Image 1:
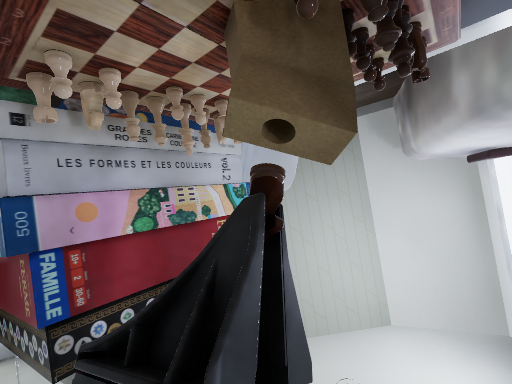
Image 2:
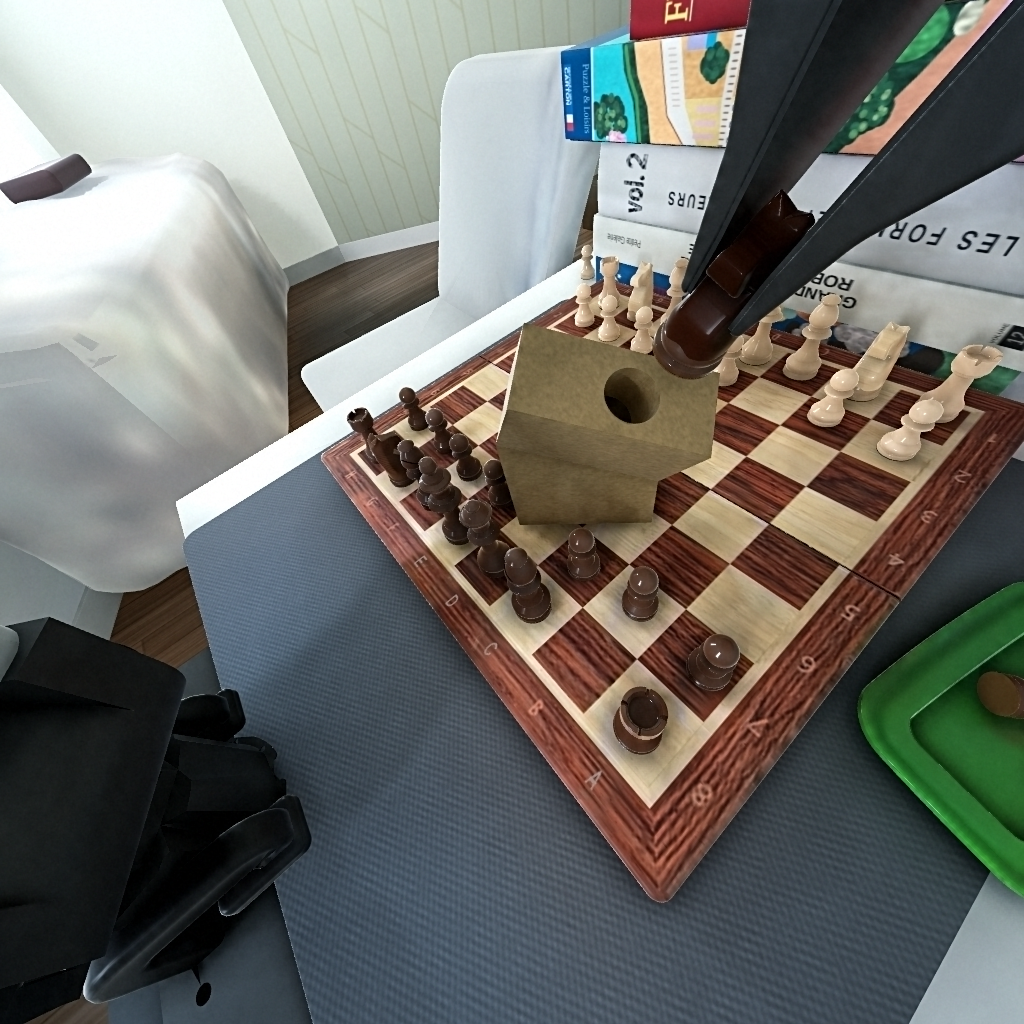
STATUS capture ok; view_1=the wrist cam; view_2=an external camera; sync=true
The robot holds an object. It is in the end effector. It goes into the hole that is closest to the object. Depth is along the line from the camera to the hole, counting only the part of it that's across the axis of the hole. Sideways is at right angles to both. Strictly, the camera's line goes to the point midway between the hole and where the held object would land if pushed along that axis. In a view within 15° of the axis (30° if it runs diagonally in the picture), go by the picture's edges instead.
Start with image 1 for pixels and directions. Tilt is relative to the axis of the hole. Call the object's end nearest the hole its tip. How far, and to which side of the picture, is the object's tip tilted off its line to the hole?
4.7° to the left
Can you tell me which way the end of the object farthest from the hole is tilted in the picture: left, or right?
Right
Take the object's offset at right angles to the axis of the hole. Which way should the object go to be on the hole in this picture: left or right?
right
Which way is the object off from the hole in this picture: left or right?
left
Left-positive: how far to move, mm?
-2.2 mm
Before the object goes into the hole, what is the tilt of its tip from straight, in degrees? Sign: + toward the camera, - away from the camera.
+7.4°
